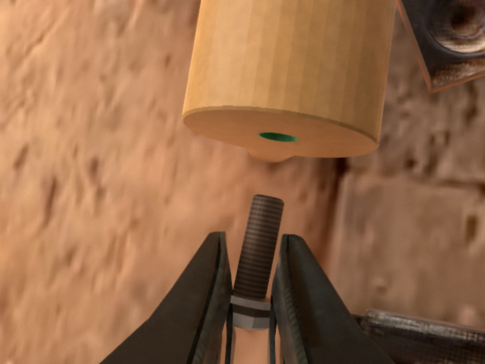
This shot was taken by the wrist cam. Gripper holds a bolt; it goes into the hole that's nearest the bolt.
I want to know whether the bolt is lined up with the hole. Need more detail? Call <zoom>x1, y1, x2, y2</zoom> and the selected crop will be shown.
<zoom>120, 60, 390, 330</zoom>
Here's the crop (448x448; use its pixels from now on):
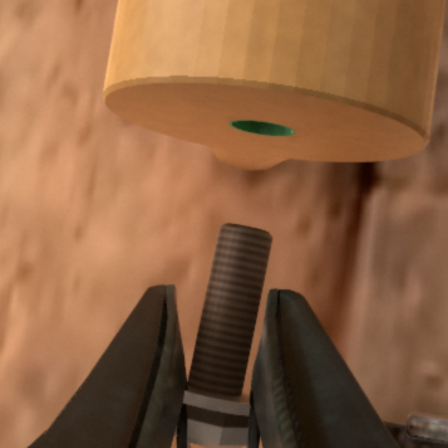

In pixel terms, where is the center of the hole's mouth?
[262, 128]

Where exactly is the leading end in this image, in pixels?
[246, 227]

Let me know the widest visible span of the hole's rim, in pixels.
61 px

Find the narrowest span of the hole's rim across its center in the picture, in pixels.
12 px

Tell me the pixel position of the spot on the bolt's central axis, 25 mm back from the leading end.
[206, 428]

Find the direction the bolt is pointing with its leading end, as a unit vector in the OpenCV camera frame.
[0.20, -0.97, 0.10]

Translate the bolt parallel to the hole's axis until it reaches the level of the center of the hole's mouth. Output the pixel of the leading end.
[261, 125]

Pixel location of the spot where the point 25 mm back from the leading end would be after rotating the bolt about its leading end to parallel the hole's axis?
[217, 430]

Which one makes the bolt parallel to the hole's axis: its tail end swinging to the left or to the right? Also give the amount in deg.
right, 3 degrees

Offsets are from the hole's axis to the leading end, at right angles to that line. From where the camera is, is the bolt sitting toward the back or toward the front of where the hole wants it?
front

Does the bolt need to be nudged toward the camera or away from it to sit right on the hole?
Away from it
